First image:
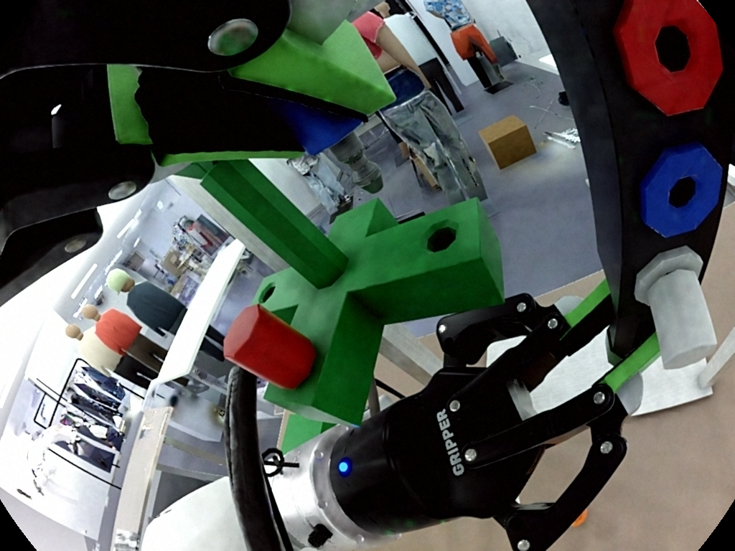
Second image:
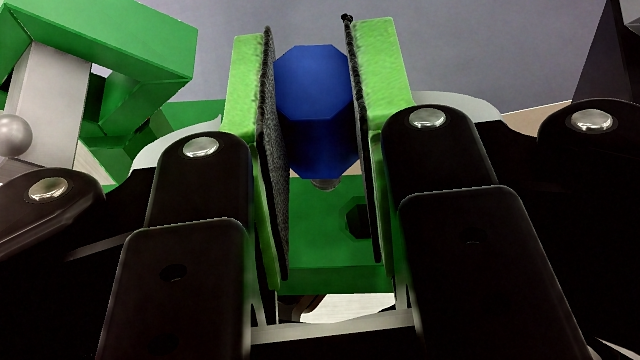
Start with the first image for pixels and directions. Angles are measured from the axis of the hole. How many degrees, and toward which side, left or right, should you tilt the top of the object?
3 degrees, left
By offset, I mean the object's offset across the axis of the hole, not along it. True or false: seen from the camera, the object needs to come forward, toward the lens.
True
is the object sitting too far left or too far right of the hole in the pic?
too far left
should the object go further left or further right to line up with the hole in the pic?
further right
